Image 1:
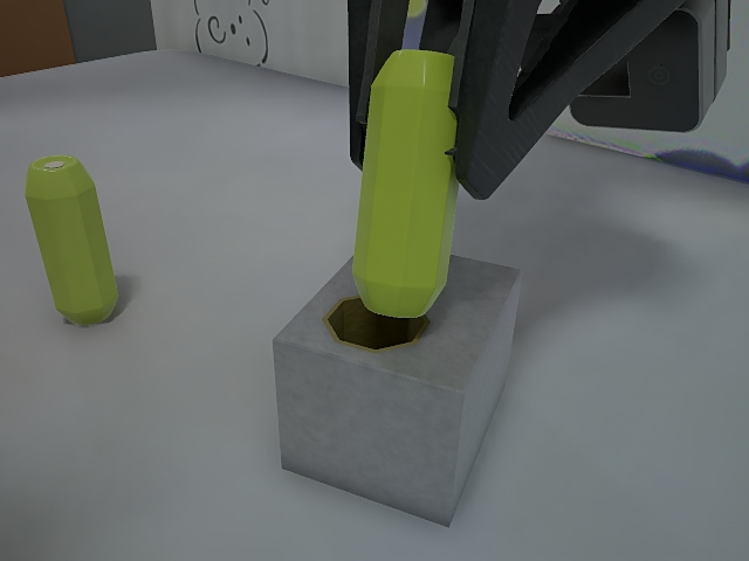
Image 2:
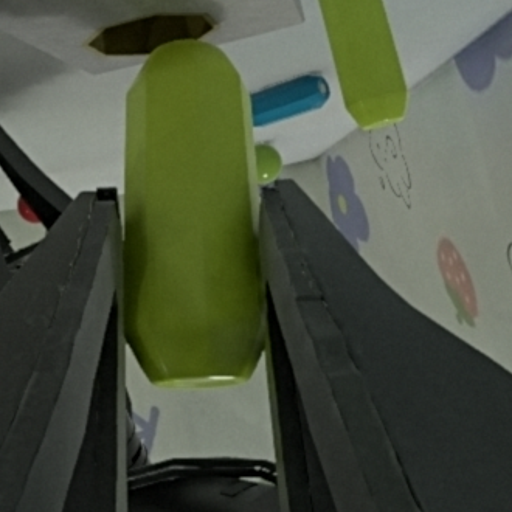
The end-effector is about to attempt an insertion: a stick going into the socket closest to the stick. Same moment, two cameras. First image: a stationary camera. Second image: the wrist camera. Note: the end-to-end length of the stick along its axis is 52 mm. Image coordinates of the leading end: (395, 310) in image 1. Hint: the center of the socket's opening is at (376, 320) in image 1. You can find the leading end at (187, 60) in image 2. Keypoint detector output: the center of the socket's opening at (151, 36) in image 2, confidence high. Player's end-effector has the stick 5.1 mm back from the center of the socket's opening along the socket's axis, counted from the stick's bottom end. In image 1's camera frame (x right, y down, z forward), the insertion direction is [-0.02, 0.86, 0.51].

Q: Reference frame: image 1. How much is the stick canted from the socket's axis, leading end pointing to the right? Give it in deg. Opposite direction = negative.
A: -4.5

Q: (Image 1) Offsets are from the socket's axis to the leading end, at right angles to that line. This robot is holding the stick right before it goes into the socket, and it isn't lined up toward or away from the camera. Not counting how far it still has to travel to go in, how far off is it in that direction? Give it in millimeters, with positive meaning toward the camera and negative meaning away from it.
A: +3 mm

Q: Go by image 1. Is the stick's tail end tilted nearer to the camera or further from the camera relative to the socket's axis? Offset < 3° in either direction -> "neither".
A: further

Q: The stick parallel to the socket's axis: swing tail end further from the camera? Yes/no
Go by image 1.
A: no
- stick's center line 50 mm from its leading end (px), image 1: (424, 66)
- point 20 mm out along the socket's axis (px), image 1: (378, 240)
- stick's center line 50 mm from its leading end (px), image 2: (199, 368)
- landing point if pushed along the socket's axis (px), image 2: (182, 31)
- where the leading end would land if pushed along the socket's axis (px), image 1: (394, 329)

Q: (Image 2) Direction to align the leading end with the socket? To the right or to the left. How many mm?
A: left, 5 mm

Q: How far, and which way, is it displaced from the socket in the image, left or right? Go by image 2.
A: 5 mm right
